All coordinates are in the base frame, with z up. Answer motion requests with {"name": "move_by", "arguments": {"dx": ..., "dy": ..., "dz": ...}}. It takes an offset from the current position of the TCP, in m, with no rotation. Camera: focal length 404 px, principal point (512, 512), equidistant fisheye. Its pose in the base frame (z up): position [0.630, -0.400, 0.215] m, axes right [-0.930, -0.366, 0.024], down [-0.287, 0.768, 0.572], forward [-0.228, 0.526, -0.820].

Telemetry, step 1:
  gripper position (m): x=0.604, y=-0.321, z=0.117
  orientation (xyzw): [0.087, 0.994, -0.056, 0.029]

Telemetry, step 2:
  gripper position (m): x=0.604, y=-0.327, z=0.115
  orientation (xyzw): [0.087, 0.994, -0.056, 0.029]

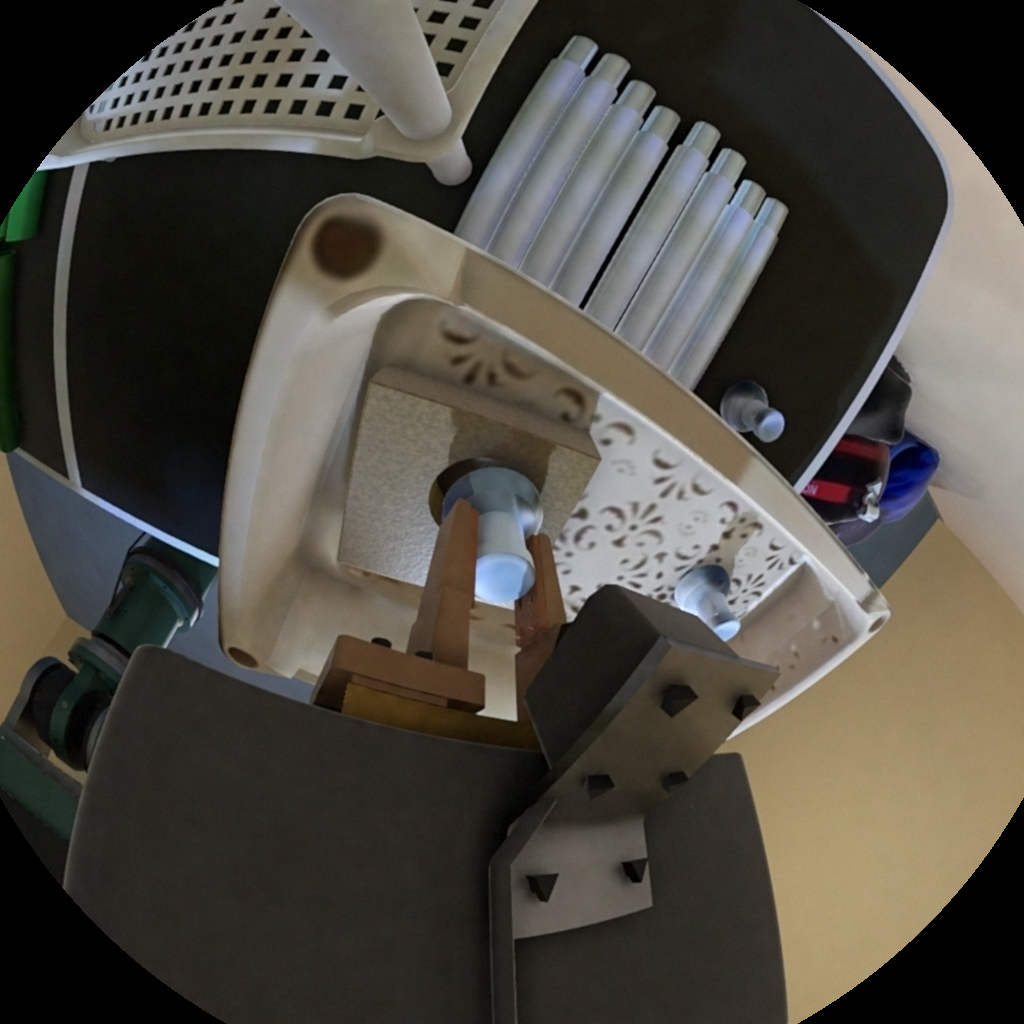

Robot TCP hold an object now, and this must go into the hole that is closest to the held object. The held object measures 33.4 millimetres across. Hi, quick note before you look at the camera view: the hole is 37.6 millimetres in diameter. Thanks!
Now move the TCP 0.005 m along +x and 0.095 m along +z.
{"name": "move_by", "arguments": {"dx": 0.005, "dy": 0.000, "dz": 0.095}}
